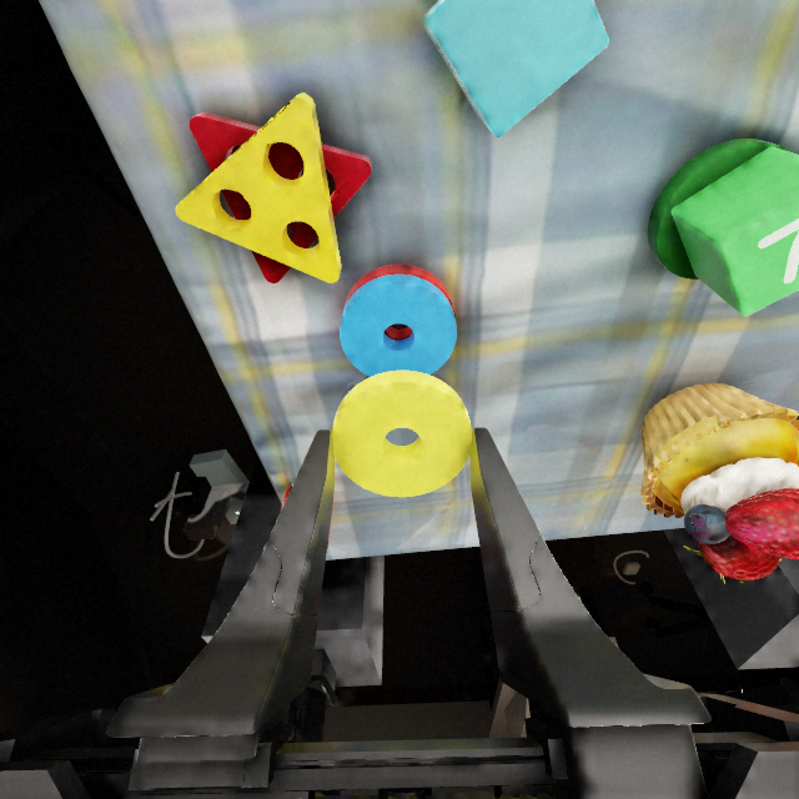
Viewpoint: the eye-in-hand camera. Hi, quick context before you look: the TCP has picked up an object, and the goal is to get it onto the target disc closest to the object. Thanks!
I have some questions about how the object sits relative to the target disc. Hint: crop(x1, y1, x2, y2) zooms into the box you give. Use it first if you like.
crop(240, 270, 550, 580)
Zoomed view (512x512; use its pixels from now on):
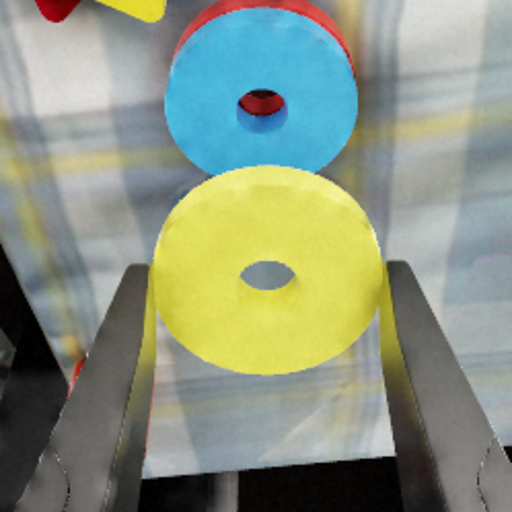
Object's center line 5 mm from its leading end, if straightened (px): (267, 282)
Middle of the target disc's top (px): (261, 112)

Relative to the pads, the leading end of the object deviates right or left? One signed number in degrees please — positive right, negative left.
0

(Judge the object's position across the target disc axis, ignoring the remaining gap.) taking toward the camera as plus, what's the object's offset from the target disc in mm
-10.9 mm
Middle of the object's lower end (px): (267, 264)
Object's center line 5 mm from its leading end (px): (267, 279)

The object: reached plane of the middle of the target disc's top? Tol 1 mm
No

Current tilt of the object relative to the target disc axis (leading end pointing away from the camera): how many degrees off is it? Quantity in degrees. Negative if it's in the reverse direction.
11
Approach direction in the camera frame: [-0.01, -0.65, 0.76]
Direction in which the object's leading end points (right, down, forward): [-0.01, -0.50, 0.87]
